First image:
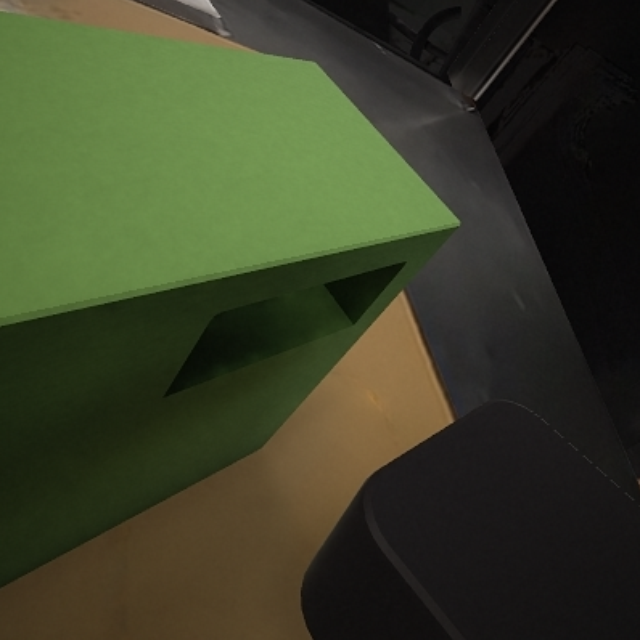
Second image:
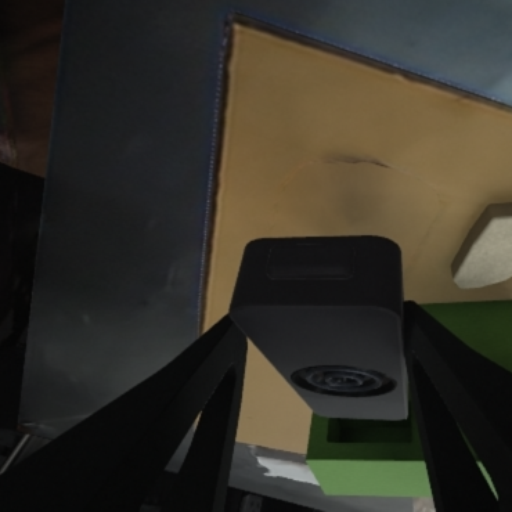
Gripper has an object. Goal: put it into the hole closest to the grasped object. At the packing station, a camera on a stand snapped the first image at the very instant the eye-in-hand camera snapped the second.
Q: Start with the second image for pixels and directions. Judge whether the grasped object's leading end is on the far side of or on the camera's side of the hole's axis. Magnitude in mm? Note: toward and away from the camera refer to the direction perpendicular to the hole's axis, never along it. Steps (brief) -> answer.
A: The second image: leading end at (363, 397), hole at (369, 421)
The first image: leading end at (407, 468), hole at (300, 321)
Let g be the gap along the axis, d the offset away from the second image's camera, and s the offset to the right in the second image
s ≈ 0.3 mm
In the second image it looks 10.9 mm out along the axis: 0.41 g + 0.91 d = 10.9
In the first image it looks 28.0 mm out along the axis: 0.95 g + 0.28 d - 0.14 s = 28.0
Solving: g = 30.0 mm, d = -1.5 mm
So: camera's side, 1.5 mm
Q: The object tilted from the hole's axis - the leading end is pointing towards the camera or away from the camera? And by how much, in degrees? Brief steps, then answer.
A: If it were straight, the object would be seen about 27° from end-on
It's seen about 14° from end-on
Its rear end leans 27 - 14 = 13° towards the camera, so its leading end points away from the camera
So: away, 13°
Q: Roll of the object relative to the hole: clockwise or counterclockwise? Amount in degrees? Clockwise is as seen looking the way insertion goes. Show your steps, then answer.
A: Across its leading end, its midline runs from (326, 396) to (400, 398)
Matched to the hole, that would run from (326, 397) to (400, 397)
So it's rolled about 2° clockwise
So: clockwise, 2°
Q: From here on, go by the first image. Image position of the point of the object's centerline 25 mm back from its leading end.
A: (543, 615)
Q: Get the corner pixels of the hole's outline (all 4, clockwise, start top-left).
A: (212, 314), (410, 260), (353, 325), (162, 397)
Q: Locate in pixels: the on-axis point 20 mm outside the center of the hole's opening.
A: (367, 416)
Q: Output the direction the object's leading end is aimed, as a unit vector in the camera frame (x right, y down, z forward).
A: [-0.65, -0.57, 0.51]
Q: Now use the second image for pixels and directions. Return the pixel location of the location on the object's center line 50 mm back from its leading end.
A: (349, 366)
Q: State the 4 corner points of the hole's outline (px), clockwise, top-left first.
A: (330, 401), (410, 400), (412, 443), (325, 442)
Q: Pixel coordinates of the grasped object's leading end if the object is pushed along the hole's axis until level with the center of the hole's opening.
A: (370, 424)
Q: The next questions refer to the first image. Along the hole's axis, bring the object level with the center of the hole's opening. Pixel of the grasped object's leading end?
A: (301, 317)
